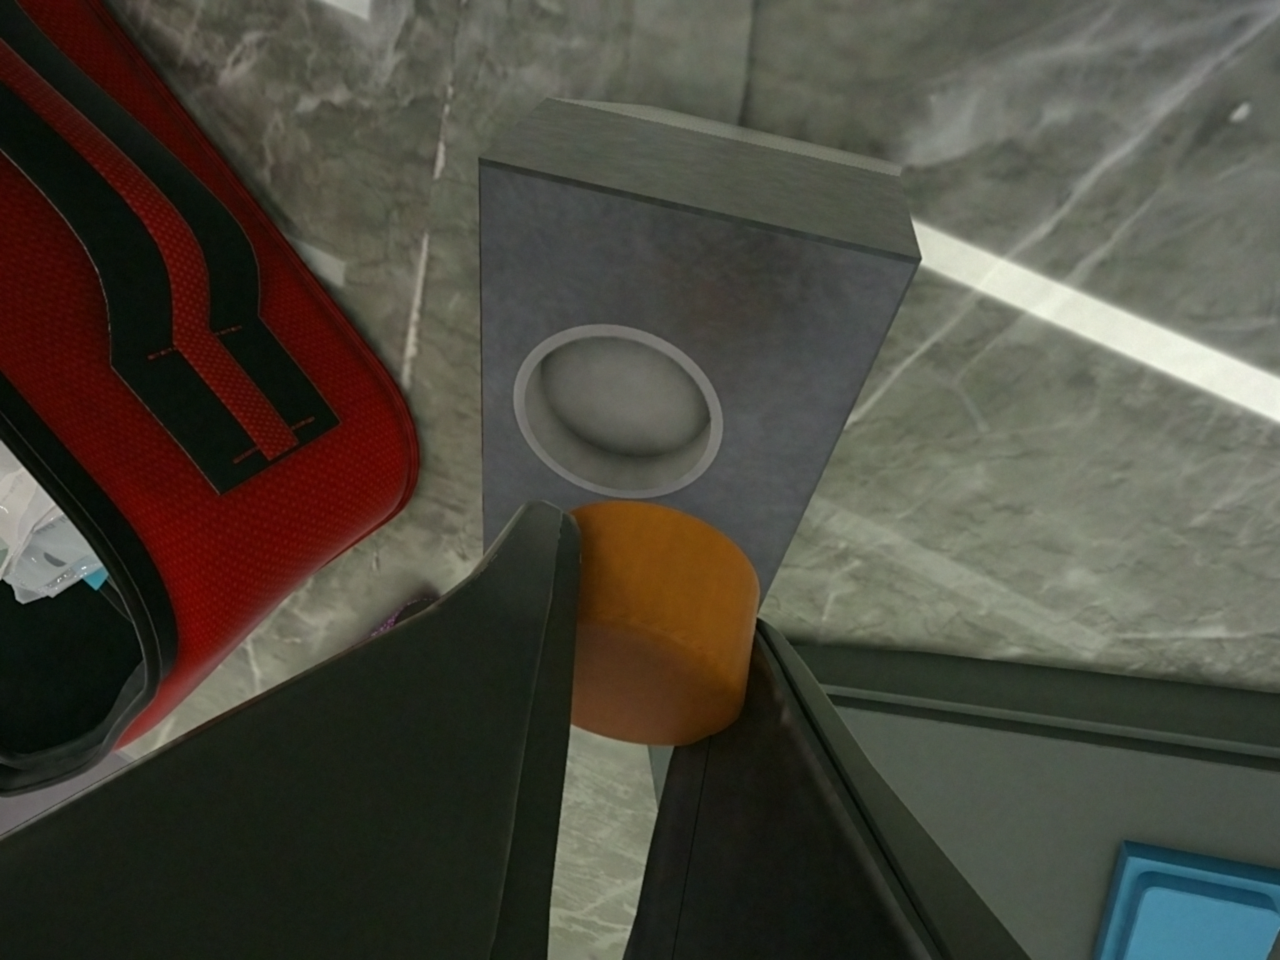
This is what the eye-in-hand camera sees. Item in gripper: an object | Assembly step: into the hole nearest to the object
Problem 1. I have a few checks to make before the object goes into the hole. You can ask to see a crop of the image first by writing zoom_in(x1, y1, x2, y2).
zoom_in(550, 250, 1060, 760)
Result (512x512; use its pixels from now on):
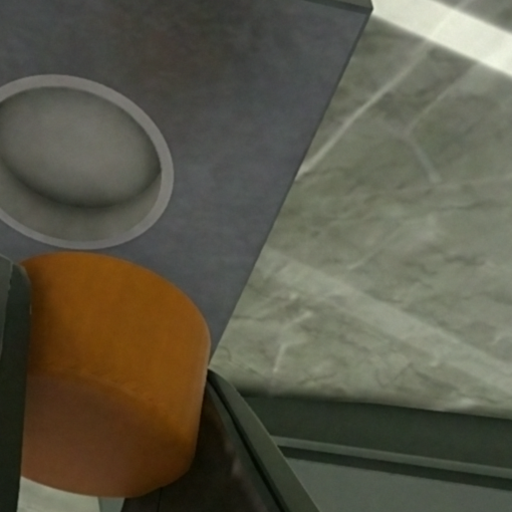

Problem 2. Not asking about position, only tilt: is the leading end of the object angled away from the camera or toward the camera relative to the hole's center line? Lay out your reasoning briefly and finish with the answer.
If it were straight, the object would be seen about 51° from end-on
It's seen about 54° from end-on
Its tail end leans 54 - 51 = 3° away from the camera, so its leading end points toward the camera
Answer: toward

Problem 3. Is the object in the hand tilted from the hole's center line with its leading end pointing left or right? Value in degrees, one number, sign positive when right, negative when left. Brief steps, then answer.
Leading end at (97, 331)
10 mm back along its center line: (78, 399)
If it were straight, that would be at (81, 398)
The difference has a component of 2.4 px left
At about 8.68 px/mm, that's 2.4 / 8.68 = 0.3 mm
Its tail end leans asin(0.3 / 10) = 2° that way, so its leading end points right
Answer: 2

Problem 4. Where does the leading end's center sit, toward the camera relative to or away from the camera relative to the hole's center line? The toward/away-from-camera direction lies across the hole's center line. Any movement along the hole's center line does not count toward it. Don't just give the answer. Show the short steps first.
Leading end at (97, 331), hole at (66, 170)
Gap along the axis ≈ 32.5 mm
Pushed straight in, it lands at (133, 176)
Its miss has a component of 13.7 px toward the camera
Scale that way ≈ 4.87 px/mm
Offset = 13.7 / 4.87 = 2.8 mm
Answer: toward

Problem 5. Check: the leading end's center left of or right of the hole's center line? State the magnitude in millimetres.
right, 10.6 mm

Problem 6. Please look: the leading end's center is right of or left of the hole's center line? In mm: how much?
right, 10.6 mm

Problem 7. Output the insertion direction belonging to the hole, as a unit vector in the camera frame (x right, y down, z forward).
[0.18, -0.66, 0.73]

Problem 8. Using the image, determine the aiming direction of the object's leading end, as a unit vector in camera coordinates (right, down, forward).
[0.22, -0.68, 0.69]

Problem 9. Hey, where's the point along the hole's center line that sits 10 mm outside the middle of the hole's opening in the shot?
(52, 209)
